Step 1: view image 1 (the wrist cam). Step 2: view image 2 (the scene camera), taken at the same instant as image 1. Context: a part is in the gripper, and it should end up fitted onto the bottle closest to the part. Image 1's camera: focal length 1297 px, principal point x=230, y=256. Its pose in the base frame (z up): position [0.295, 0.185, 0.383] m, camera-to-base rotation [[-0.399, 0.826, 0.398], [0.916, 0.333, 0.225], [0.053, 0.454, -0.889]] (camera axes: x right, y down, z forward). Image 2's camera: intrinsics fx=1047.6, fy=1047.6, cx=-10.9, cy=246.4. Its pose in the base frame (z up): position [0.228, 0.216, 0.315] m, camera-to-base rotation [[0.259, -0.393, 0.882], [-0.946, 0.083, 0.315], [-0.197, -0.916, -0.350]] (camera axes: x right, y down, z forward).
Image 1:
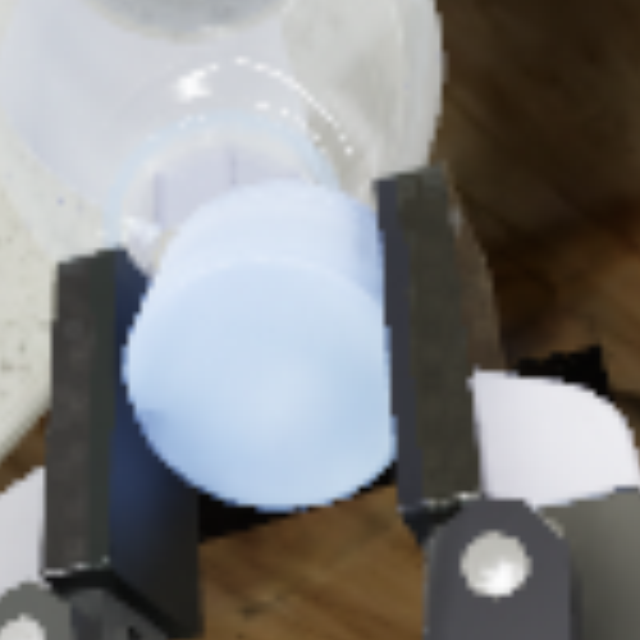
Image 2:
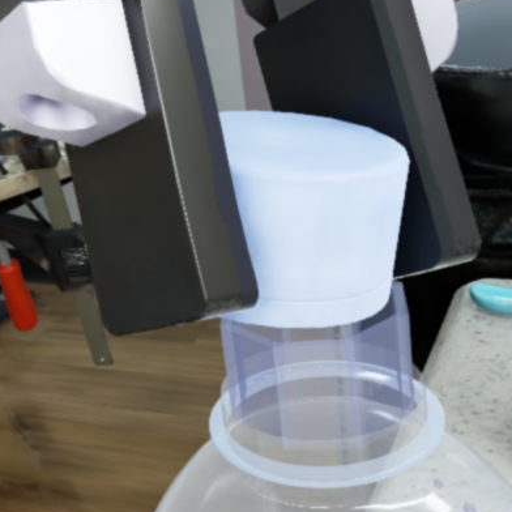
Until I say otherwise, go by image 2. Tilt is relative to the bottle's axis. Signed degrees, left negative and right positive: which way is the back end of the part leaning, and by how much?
+12°
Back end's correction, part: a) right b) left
b
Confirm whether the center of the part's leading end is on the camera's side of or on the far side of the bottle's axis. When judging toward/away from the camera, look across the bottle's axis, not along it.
camera's side
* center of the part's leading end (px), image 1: x=289, y=306
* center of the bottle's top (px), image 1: x=232, y=290
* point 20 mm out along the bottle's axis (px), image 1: x=242, y=384
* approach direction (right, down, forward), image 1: [-0.05, -0.45, 0.89]
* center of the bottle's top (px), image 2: x=311, y=304
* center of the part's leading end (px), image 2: x=265, y=278
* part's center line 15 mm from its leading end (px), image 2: x=278, y=165
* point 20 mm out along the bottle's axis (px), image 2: x=297, y=160
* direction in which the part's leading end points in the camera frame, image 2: [-0.02, 0.93, 0.36]
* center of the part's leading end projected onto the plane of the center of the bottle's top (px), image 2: x=269, y=317
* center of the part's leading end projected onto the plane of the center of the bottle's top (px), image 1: x=285, y=282
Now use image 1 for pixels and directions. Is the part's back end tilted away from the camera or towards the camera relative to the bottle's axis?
towards
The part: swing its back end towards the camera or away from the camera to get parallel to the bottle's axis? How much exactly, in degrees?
away, 4 deg
